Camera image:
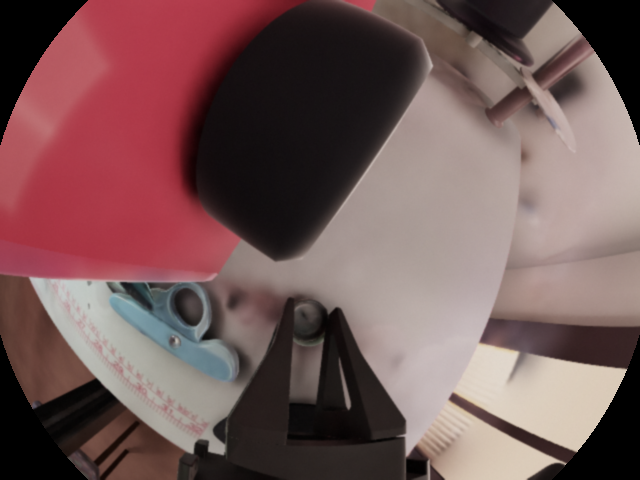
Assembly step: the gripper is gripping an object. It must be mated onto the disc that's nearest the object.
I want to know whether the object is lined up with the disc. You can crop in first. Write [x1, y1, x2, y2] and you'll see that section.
[250, 270, 360, 380]
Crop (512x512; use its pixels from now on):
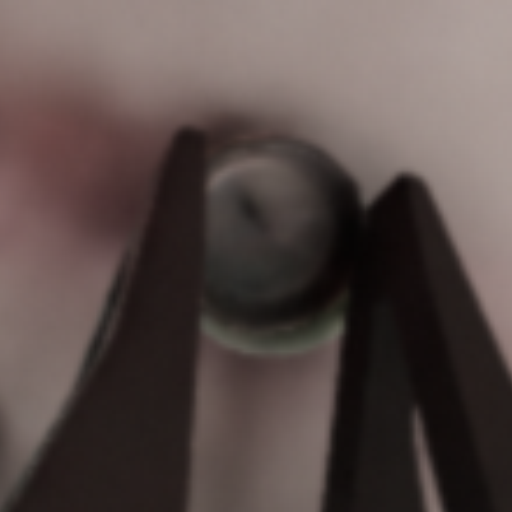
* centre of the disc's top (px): (276, 254)
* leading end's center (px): (264, 231)

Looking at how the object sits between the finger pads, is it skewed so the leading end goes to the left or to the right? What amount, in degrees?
Unclear from this view: probably between 43° left and 6° right. A closer look or another angle would help.
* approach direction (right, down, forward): [-0.16, 0.16, 0.97]
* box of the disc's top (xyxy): [168, 149, 381, 356]

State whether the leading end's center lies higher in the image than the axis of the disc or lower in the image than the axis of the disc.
higher

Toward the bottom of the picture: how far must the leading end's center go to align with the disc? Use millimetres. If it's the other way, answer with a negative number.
4.0
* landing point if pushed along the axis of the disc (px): (261, 226)

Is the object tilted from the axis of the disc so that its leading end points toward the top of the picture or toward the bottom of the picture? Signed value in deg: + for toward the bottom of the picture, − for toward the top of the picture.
-4
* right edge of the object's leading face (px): (362, 226)
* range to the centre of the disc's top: 14.9 cm
